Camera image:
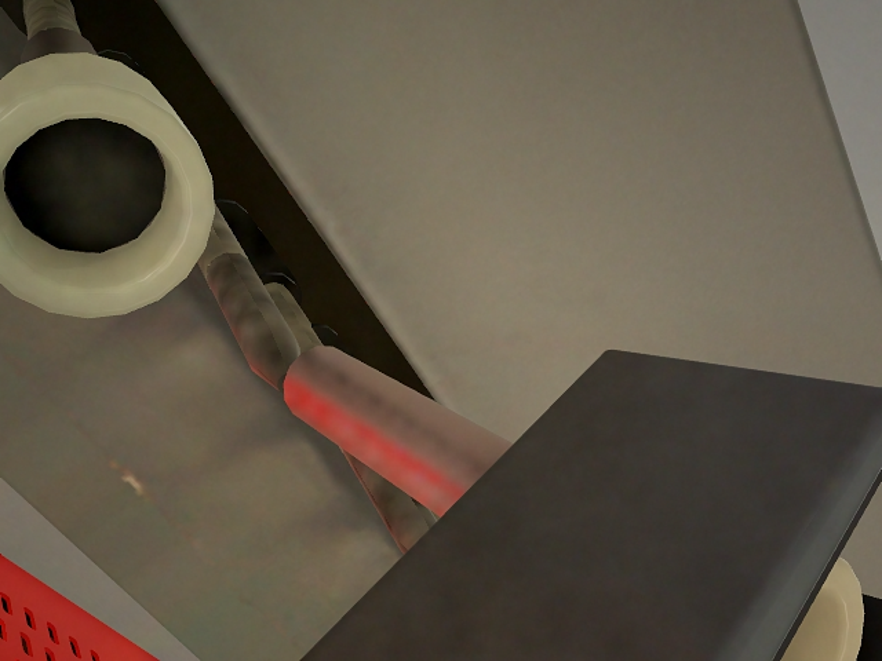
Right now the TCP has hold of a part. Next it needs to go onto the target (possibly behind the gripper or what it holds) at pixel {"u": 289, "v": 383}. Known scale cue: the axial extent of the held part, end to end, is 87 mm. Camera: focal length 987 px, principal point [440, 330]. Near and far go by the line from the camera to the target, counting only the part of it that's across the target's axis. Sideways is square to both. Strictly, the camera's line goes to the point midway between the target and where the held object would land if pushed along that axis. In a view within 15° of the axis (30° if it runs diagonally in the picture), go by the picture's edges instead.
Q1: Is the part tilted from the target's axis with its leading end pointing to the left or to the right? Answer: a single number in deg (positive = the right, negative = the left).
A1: -14
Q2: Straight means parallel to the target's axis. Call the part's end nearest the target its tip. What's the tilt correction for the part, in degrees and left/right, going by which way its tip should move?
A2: 14° right
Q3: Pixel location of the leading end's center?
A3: [319, 383]
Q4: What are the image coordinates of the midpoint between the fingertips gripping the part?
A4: [768, 502]
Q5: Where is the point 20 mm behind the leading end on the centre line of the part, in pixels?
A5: [385, 424]
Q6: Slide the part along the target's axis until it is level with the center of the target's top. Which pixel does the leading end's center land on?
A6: [314, 376]
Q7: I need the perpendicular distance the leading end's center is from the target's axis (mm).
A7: 4
